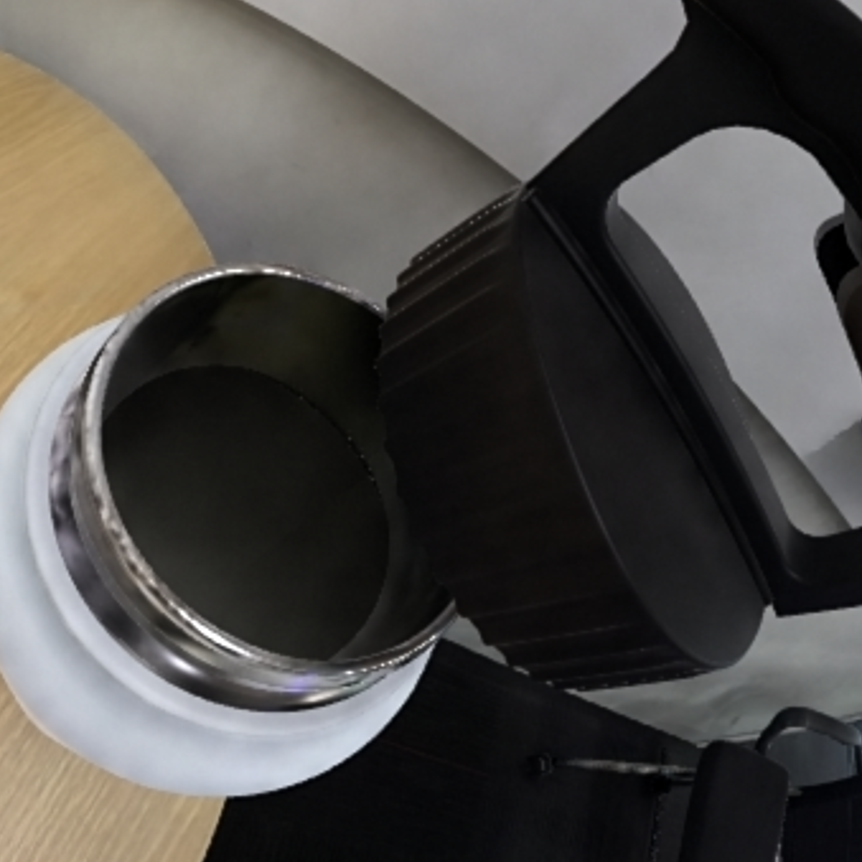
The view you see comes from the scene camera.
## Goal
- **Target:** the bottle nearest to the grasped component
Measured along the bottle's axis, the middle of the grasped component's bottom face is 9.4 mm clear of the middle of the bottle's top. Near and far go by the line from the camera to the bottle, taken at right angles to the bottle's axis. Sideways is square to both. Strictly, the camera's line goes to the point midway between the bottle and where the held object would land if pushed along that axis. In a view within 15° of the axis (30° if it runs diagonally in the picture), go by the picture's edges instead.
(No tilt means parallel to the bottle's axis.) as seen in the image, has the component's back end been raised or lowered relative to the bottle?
it's been lowered.

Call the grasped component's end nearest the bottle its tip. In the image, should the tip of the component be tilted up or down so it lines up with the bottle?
down

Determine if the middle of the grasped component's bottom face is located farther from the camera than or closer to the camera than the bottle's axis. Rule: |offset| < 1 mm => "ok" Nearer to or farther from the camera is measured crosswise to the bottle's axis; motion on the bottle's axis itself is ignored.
farther

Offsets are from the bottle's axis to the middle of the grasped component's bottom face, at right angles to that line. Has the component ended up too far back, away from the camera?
Yes

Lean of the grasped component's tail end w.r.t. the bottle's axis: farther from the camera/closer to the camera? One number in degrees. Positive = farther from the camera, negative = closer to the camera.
3.0

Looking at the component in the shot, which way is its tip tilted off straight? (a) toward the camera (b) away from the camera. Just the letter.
a

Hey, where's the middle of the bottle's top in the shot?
(319, 440)

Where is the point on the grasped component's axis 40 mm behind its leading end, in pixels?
(820, 346)

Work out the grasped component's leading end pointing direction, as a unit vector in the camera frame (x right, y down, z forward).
[-0.63, 0.27, 0.73]

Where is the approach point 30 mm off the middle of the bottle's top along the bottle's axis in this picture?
(473, 301)

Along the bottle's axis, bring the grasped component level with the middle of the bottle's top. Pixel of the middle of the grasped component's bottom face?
(516, 474)

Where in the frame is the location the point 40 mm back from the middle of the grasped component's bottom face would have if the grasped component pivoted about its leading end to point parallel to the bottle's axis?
(801, 310)
